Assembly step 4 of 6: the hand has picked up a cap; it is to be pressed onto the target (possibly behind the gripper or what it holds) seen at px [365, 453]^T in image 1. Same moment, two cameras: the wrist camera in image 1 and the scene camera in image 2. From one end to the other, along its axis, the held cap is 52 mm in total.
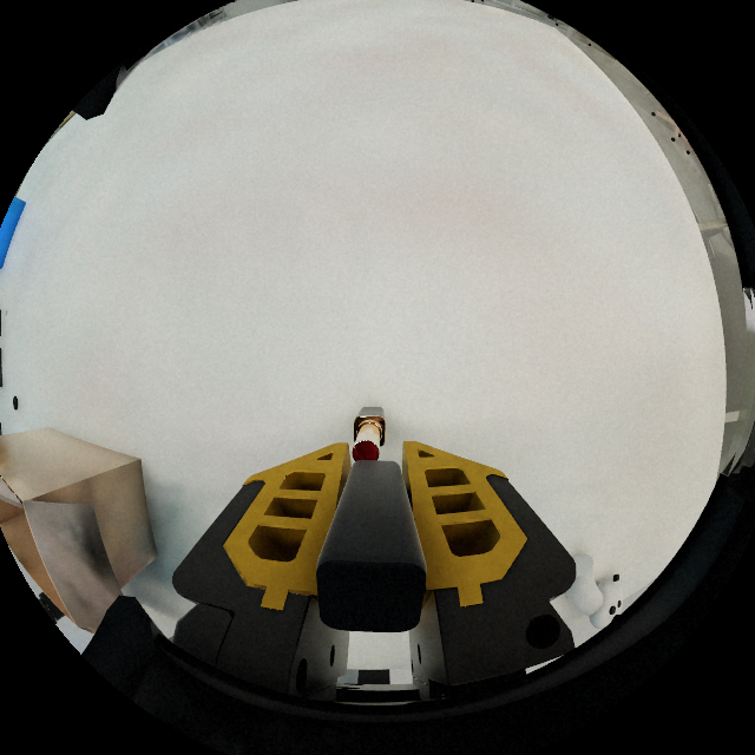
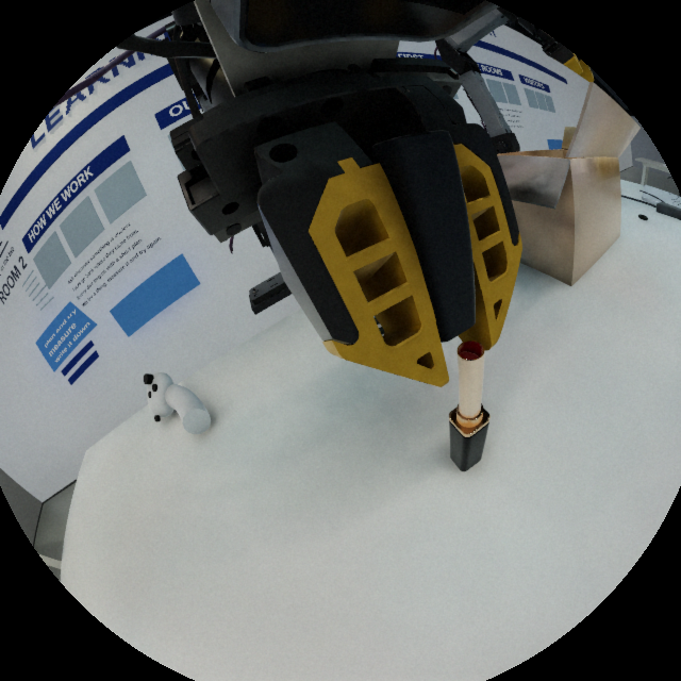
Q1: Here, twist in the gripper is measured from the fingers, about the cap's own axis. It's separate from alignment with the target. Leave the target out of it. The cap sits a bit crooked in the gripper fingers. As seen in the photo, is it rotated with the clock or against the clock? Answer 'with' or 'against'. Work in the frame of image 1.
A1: with
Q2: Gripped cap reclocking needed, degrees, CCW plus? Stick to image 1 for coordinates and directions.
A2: +3°
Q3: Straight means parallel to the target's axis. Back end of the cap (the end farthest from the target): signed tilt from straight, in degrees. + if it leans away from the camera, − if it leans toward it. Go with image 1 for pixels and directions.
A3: -2°
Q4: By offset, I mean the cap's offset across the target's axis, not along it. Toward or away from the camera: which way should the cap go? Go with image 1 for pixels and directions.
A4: Toward the camera
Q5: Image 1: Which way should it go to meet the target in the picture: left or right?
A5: Left
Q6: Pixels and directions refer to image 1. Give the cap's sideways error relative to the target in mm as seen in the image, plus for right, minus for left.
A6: +4.1 mm
